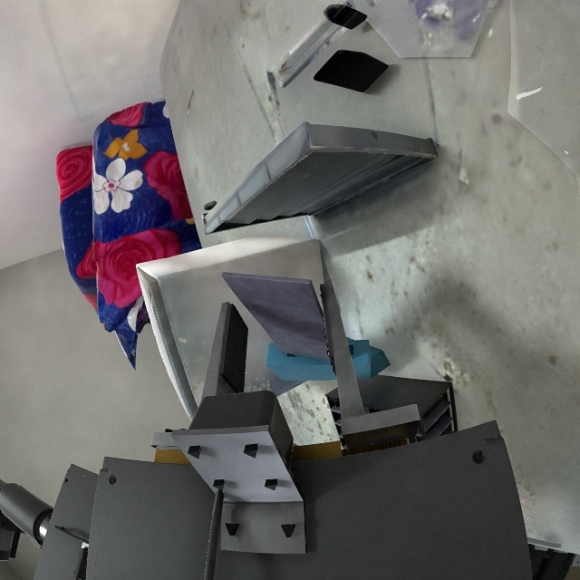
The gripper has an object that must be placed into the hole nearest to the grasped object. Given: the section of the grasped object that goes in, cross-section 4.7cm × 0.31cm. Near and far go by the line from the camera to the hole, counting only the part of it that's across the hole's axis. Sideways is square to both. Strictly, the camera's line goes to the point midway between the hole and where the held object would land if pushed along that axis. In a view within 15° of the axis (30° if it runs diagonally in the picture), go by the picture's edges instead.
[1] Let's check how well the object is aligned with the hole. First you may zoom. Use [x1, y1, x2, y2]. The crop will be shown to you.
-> [250, 230, 390, 370]
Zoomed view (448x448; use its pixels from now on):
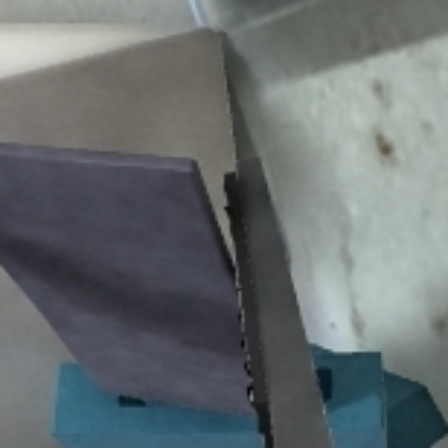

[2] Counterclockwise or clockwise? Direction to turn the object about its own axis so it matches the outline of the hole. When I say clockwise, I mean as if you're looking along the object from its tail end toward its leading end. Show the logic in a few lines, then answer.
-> Across its leading end, its midline runs from (103,387) to (288,419)
Matched to the hole, that would run from (99,405) to (290,400)
So it's rolled about 11° clockwise
So: Counterclockwise

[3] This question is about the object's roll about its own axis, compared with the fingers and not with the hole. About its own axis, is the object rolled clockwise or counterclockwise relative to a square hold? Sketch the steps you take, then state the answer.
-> Across its leading end, its midline runs from (103,387) to (288,419)
Square in the fingers, that would run from (99,419) to (289,385)
So it's rolled about 21° clockwise
So: Clockwise
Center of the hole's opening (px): (223,388)
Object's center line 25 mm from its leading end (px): (169,365)
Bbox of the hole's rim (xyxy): [117, 367, 332, 406]
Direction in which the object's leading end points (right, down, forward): [0.26, 0.52, 0.81]
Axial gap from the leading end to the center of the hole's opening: 1.6 mm
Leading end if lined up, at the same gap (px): (222,386)
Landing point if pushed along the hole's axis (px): (194,405)
